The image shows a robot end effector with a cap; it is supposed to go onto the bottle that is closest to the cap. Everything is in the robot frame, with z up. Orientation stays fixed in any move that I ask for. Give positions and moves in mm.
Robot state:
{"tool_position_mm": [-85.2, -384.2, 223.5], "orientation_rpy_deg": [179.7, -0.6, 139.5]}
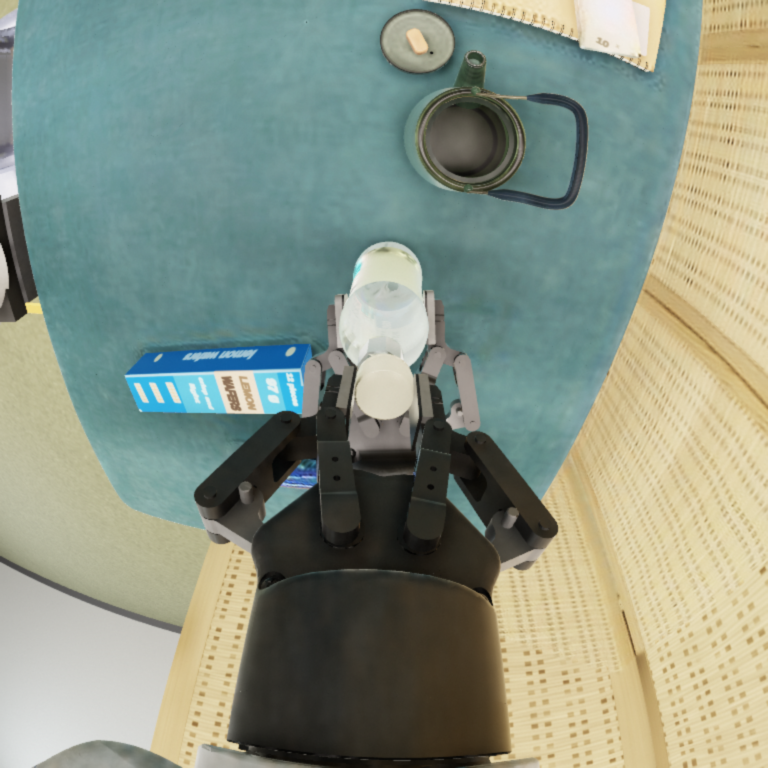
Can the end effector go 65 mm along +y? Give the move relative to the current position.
[0.0, 65.0, 0.0]

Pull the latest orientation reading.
[179.7, -0.6, 139.5]

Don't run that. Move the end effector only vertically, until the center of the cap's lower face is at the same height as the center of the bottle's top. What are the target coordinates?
[-85.2, -384.2, 220.9]
